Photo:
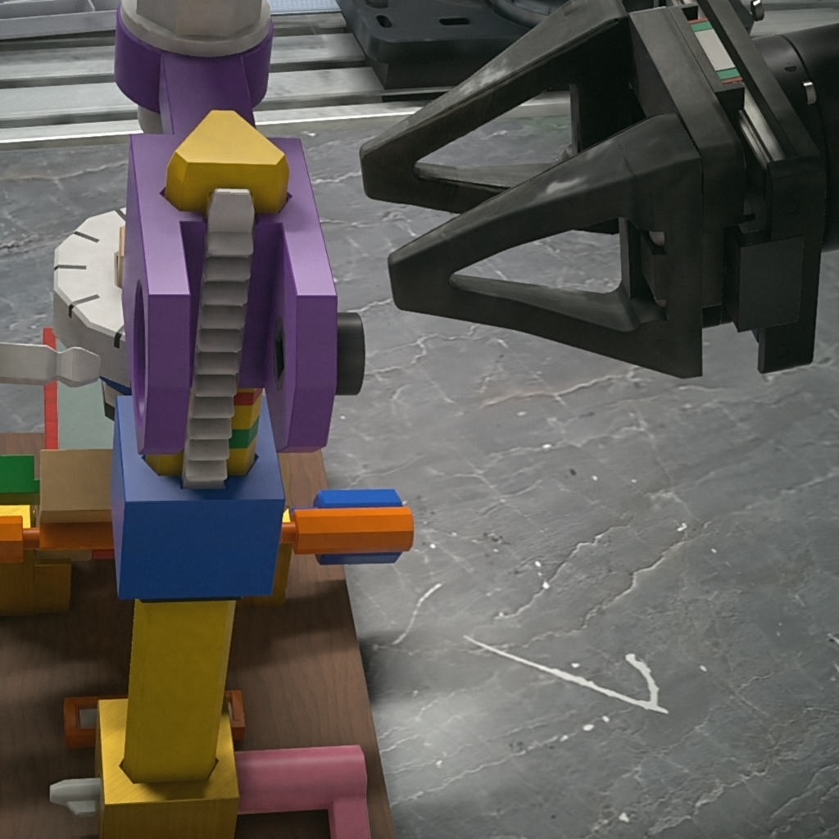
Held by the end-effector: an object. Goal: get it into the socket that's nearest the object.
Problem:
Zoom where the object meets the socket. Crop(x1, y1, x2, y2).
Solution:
crop(0, 190, 480, 670)
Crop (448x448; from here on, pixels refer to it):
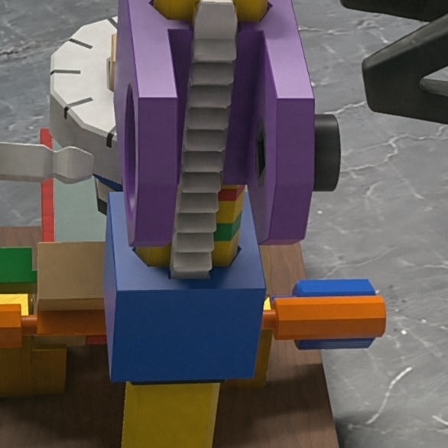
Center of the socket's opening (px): (261, 152)
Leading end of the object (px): (92, 166)
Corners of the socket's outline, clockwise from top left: (262, 129), (264, 164), (259, 175), (257, 141)
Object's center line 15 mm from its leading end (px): (20, 162)
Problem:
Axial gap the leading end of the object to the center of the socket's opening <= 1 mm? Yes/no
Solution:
No
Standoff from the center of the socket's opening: 35.7 mm
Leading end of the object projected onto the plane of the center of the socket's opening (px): (258, 166)
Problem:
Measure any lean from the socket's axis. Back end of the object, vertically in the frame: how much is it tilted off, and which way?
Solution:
4°, up
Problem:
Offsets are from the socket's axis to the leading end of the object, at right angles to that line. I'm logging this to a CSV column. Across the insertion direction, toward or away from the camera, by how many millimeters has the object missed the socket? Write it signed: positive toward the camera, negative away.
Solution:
-4.0
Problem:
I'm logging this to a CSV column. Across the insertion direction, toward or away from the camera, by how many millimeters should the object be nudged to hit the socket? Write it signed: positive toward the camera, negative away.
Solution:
4.0
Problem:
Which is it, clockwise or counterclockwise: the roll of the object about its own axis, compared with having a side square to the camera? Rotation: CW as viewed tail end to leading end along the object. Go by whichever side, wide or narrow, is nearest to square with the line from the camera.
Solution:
Counterclockwise
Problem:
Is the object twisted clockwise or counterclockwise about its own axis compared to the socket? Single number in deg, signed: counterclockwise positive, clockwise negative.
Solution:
-9
